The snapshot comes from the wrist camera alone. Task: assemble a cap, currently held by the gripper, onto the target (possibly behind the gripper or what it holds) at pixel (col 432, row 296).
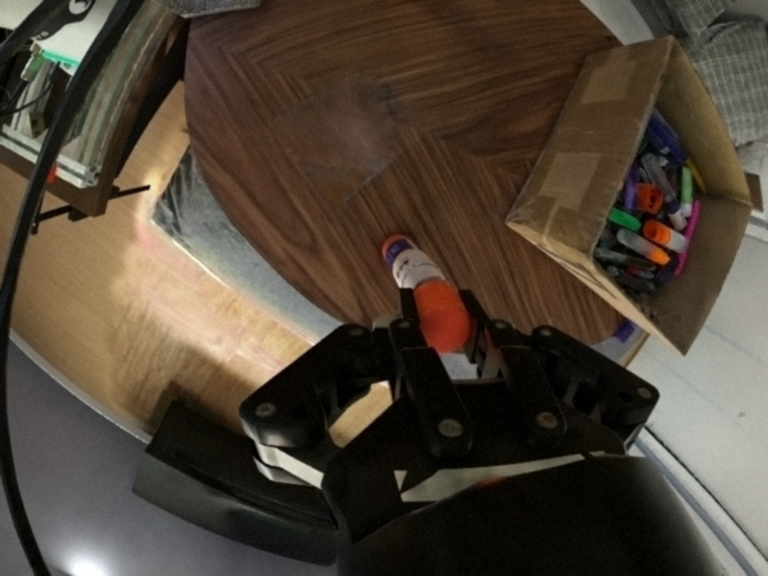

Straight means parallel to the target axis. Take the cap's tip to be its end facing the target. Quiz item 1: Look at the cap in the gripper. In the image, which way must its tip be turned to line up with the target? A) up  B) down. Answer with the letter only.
B

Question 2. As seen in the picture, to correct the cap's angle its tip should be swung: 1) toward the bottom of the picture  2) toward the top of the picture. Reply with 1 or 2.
1

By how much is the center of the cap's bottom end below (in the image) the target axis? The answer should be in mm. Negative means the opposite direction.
0.5

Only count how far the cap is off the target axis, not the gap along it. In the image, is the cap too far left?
Yes

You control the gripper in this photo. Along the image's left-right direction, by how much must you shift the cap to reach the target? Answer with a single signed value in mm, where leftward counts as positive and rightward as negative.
-1.7 mm

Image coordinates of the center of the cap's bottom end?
x=434, y=304

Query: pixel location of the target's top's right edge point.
x=453, y=295

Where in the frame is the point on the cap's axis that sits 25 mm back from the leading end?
x=443, y=330

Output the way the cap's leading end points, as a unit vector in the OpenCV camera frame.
[-0.04, -0.42, 0.91]

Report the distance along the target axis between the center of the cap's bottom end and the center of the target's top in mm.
8.9 mm

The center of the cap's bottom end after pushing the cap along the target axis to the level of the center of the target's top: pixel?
x=429, y=297
